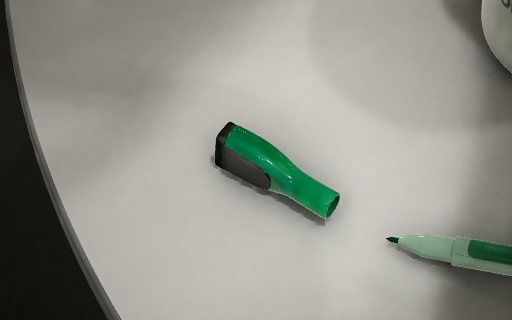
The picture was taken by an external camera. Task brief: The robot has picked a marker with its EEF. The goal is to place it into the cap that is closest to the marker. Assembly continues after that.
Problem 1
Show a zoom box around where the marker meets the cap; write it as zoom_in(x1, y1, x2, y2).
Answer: zoom_in(280, 140, 460, 320)
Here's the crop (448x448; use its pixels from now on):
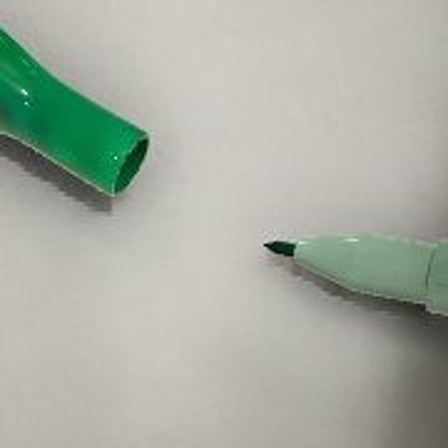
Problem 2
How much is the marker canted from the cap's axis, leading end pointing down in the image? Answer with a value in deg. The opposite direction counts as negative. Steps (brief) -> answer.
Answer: Leading end at [261, 244]
20 mm back along its center line: [400, 269]
If it were straight, that would be at [383, 314]
The difference has a component of 47.9 px up in the image
At about 7.16 px/mm, that's 47.9 / 7.16 = 6.7 mm
Its tail end leans asin(6.7 / 20) = 20° that way, so its leading end points down in the image
Final answer: 20
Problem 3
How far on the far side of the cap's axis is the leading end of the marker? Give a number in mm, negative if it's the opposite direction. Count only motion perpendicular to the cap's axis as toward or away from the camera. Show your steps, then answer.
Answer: Leading end at [261, 244], cap at [131, 165]
Gap along the axis ≈ 20.9 mm
Pushed straight in, it lands at [137, 172]
Its miss has a component of 8.9 px farther from the camera
Scale that way ≈ 1.74 px/mm
Offset = 8.9 / 1.74 = 5.1 mm
Final answer: 5.1
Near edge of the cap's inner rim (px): [124, 161]
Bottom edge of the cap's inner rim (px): [115, 193]
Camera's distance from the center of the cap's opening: 59.7 cm
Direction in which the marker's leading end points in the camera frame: [-0.95, -0.16, 0.29]
